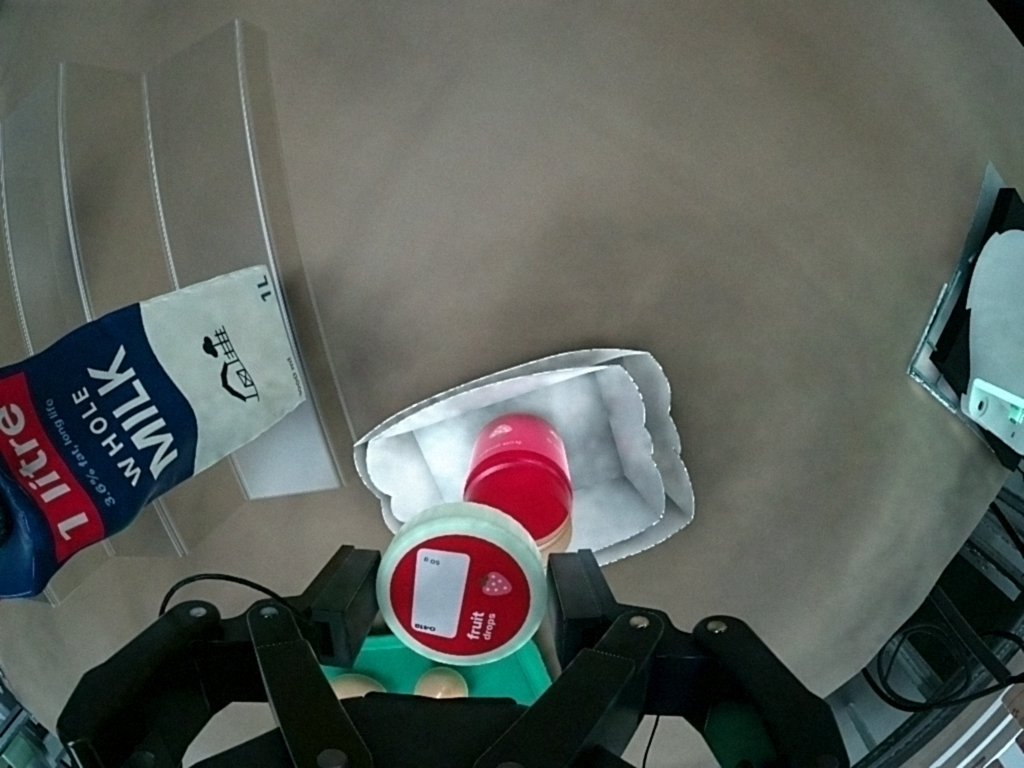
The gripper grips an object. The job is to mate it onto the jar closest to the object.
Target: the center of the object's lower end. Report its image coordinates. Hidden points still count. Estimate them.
[464, 576]
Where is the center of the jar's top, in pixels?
[517, 532]
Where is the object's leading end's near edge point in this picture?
[468, 501]
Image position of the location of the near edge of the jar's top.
[522, 484]
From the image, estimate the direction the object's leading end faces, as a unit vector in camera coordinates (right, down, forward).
[-0.03, -0.04, 1.00]
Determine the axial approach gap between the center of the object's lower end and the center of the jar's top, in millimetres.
41 mm
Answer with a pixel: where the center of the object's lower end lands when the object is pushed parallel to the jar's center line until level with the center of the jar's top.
[473, 514]
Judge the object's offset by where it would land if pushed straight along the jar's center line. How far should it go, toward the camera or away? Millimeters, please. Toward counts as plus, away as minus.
-7 mm
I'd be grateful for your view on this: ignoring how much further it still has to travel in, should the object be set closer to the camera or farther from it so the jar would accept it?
farther
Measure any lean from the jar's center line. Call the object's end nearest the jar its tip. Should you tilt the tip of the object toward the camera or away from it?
toward
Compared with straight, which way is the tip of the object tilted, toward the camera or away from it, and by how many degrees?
Away from the camera, 15°
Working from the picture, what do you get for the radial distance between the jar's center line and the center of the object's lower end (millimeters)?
20 mm
